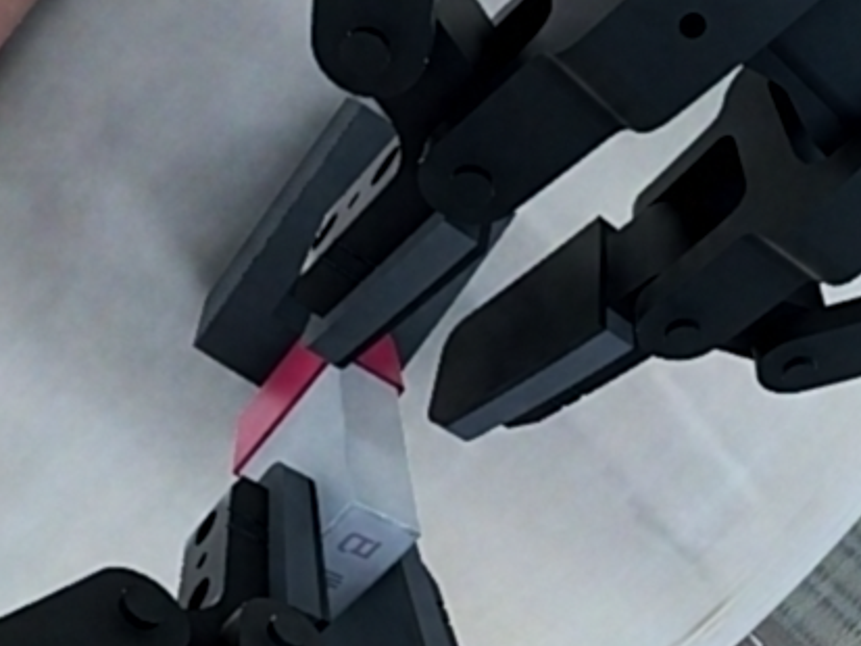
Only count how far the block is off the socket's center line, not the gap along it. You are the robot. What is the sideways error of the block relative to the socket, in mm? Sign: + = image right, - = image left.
-16.4 mm

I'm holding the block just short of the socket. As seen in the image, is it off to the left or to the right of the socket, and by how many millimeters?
To the left, 16.4 mm

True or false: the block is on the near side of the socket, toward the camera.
False

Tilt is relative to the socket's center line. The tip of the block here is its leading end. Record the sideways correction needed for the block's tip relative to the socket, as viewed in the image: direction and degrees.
Left, 3°

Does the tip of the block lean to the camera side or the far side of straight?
It leans to the camera side, by 6°.

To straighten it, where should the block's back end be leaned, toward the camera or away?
It should be leaned toward the camera.

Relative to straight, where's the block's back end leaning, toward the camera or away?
It's leaning away from the camera.
